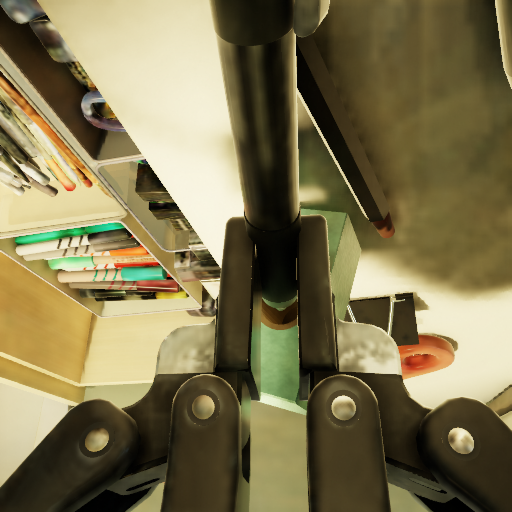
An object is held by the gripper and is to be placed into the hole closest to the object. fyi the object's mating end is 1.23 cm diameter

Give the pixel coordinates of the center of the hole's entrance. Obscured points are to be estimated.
(282, 302)
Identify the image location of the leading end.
(281, 307)
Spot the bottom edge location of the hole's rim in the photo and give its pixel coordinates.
(283, 324)
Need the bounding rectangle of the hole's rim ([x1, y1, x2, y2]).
[260, 281, 304, 324]
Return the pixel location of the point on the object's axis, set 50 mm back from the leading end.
(270, 189)
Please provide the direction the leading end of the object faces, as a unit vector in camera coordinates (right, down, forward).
[0.09, 0.56, 0.82]
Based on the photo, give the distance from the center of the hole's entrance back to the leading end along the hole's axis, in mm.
3 mm
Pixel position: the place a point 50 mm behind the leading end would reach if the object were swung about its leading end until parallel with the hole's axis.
(205, 221)
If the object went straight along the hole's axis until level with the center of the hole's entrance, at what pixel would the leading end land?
(283, 310)
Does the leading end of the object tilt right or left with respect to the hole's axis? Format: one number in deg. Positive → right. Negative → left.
-15
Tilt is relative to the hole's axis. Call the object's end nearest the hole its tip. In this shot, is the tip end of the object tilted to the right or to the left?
It's tilted to the left.
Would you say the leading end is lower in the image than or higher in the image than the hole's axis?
Lower
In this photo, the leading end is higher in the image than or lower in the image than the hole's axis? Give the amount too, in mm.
Lower, 2 mm
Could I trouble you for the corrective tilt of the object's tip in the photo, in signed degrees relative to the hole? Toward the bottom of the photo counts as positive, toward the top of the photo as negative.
-7°
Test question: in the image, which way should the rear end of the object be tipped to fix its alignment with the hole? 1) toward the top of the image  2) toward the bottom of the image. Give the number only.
2
